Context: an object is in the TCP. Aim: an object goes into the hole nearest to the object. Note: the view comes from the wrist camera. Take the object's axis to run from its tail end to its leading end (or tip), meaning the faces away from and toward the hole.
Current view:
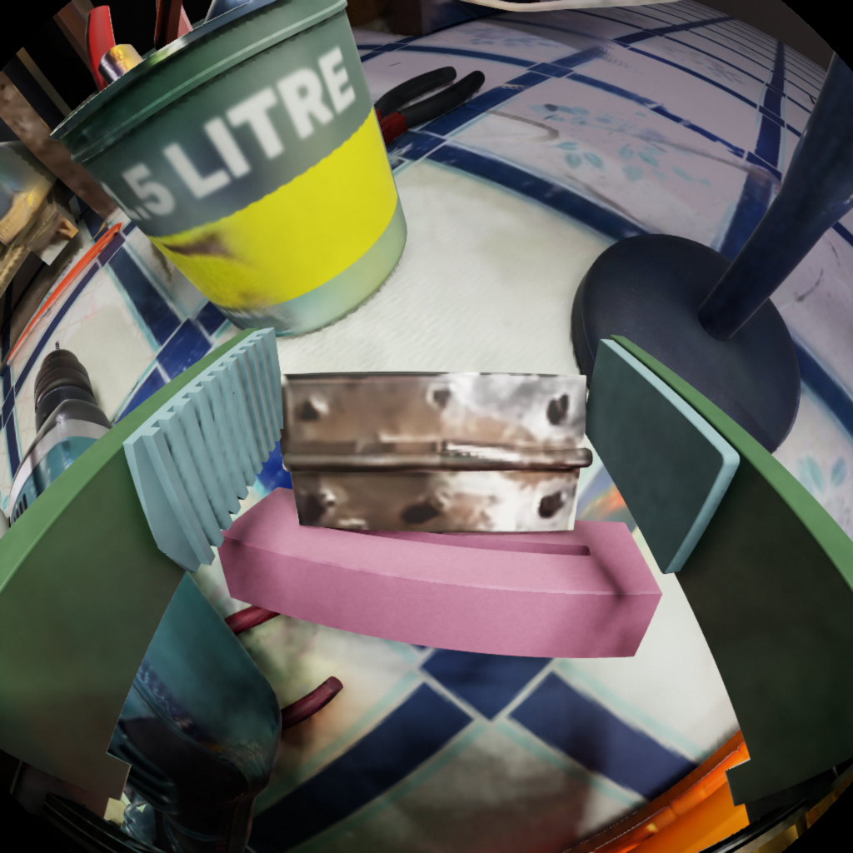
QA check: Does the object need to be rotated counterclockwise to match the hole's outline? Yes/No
No

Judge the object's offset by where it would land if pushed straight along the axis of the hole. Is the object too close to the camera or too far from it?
Too far
